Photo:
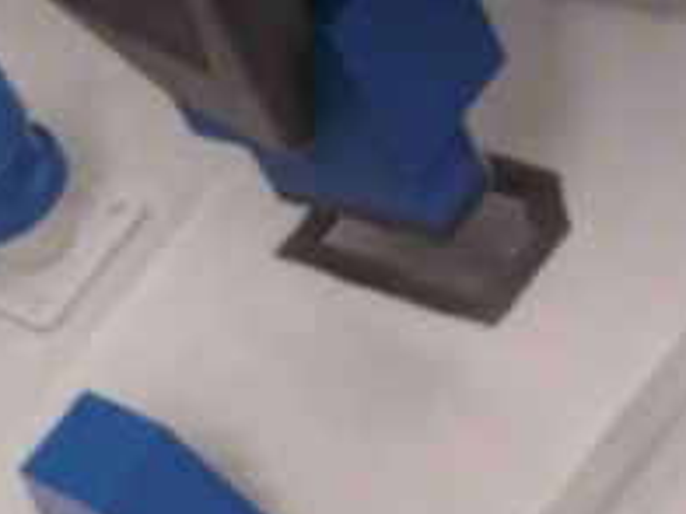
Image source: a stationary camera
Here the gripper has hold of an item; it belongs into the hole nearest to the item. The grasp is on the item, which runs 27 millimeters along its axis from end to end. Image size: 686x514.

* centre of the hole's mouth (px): (431,222)
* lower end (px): (390,184)
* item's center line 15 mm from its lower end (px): (318,58)
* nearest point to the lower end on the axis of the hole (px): (366,101)
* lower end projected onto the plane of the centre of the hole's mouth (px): (455,304)
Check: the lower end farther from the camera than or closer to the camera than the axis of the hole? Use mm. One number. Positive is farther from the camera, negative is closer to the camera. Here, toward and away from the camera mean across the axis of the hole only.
-10
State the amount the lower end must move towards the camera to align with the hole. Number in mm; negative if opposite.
-10
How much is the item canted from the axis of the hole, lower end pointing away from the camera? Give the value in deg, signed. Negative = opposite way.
-2
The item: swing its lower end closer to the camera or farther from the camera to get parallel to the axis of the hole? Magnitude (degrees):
farther, 2°
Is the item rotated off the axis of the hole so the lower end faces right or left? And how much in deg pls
right, 1°
